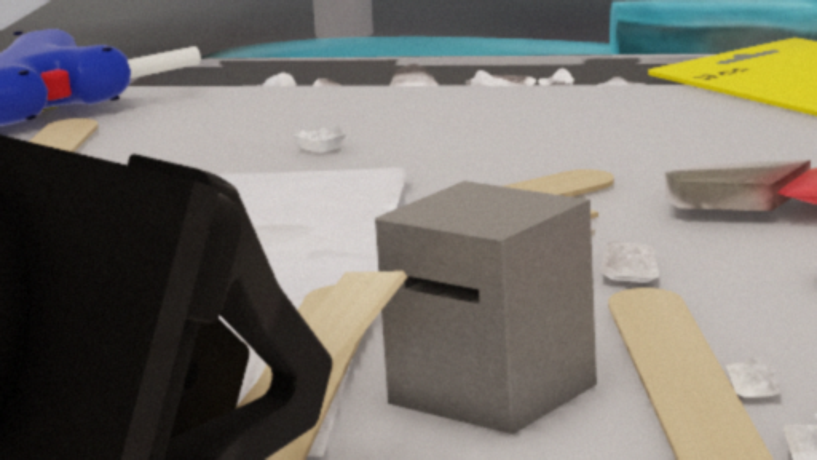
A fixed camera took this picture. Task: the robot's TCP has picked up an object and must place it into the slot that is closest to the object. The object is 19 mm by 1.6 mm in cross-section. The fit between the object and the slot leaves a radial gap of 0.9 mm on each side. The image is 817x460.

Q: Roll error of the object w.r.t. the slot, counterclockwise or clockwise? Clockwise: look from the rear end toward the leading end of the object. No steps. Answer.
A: counterclockwise
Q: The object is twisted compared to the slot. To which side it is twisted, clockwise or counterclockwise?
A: Counterclockwise
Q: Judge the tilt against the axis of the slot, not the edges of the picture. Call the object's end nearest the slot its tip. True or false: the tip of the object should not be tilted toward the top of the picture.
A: True
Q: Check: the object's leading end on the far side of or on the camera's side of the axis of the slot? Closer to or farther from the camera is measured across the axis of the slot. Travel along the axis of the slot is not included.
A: camera's side
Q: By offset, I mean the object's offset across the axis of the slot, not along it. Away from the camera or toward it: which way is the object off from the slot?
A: toward
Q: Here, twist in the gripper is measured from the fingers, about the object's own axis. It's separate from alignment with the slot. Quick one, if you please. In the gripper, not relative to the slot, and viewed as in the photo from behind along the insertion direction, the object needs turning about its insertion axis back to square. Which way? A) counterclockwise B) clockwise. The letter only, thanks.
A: B
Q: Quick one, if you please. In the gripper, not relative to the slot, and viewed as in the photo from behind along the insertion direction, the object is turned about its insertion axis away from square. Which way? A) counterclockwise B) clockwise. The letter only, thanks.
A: A
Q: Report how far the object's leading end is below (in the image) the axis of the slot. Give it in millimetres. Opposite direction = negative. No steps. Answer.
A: -8.7
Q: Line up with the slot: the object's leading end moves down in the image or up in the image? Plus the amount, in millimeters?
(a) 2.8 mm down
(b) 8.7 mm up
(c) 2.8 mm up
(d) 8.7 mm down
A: d
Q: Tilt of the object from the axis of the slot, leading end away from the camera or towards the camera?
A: towards
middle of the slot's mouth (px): (441, 289)
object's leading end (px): (376, 274)
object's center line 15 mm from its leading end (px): (335, 325)
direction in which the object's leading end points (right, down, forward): [0.55, -0.68, 0.48]
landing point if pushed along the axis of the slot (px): (444, 243)
